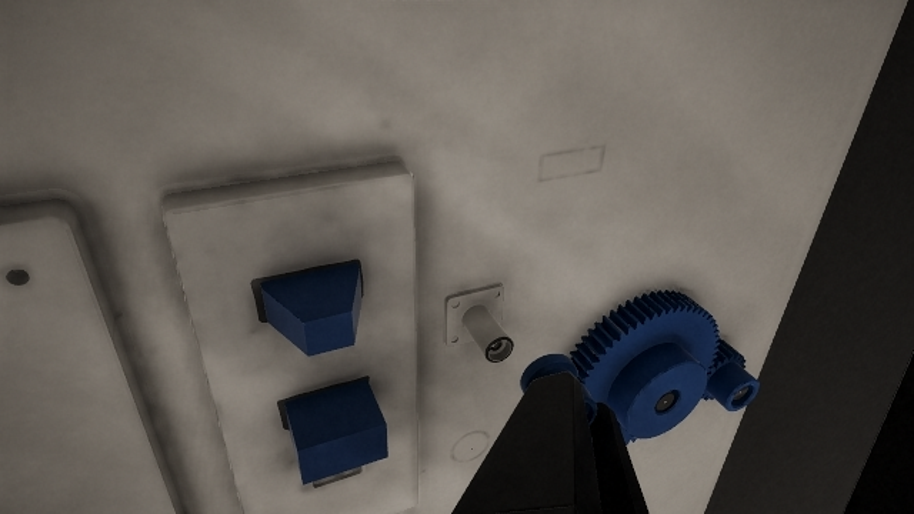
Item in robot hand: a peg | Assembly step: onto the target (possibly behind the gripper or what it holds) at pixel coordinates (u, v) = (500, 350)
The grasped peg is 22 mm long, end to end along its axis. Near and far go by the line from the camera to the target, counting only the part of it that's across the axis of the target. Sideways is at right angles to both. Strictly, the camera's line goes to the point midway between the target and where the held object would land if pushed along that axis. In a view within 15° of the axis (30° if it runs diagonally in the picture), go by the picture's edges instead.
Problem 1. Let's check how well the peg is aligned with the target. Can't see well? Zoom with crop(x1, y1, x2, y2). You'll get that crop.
crop(450, 290, 600, 440)
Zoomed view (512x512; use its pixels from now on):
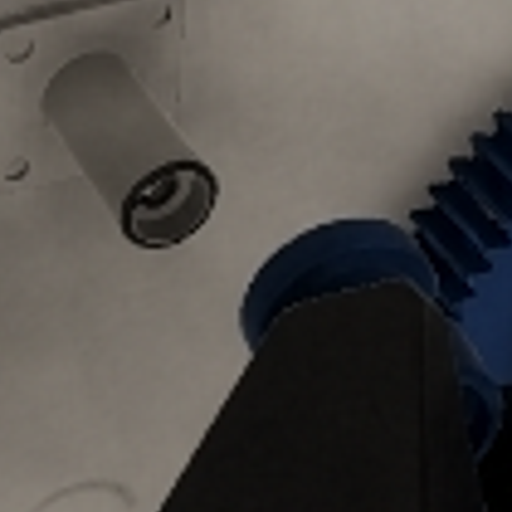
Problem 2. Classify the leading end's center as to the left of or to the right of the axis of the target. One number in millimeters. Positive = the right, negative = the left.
6
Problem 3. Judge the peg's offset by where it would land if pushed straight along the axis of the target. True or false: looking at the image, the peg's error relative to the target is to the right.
True
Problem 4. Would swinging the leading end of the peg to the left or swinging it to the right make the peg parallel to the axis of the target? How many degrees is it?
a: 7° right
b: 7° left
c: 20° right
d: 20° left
b
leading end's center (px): [329, 289]
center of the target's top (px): [172, 208]
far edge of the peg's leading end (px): [367, 341]
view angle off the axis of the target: 49°
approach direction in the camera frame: [-0.40, -0.50, 0.77]
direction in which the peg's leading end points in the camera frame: [-0.27, -0.52, 0.81]
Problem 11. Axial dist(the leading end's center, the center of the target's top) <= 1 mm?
no
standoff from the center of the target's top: 14 mm
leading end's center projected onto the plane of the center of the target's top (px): [238, 175]
